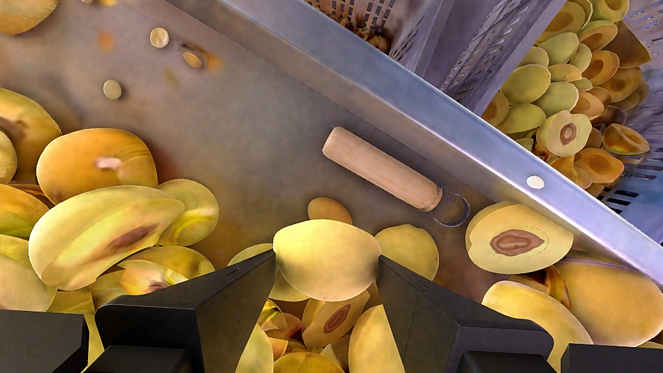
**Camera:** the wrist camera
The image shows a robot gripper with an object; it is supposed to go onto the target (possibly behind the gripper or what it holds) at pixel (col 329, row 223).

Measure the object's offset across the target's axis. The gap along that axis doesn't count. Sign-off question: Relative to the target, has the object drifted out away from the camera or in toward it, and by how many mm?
Out away from the camera, 3 mm

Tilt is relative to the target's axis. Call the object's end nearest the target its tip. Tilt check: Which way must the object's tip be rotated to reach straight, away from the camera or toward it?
The tip must be rotated 33° away from the camera.

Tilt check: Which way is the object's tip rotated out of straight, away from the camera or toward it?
The tip is rotated 33° toward the camera.
